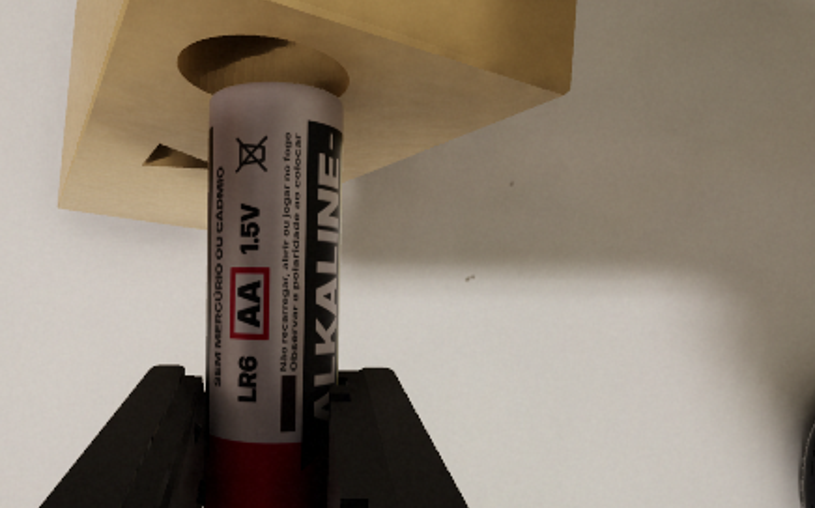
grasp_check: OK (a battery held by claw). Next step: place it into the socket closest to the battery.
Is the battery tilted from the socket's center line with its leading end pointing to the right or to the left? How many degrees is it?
Left, 4°
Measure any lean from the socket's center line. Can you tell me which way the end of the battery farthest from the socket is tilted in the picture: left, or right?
Right
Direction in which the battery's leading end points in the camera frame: [0.02, -1.00, -0.03]
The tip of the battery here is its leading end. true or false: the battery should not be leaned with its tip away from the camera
false
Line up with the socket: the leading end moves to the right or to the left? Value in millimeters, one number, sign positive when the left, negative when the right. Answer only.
1.5
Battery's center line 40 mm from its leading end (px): [270, 478]
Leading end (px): [276, 100]
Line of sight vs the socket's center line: 68°
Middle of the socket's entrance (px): [263, 76]
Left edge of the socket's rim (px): [177, 66]
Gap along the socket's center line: 2.4 mm
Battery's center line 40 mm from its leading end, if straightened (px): [244, 483]
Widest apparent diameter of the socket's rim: 173 px
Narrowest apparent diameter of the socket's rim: 71 px
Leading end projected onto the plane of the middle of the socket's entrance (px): [278, 77]
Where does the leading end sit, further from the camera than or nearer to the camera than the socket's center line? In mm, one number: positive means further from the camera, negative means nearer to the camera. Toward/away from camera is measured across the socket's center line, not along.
-0.2
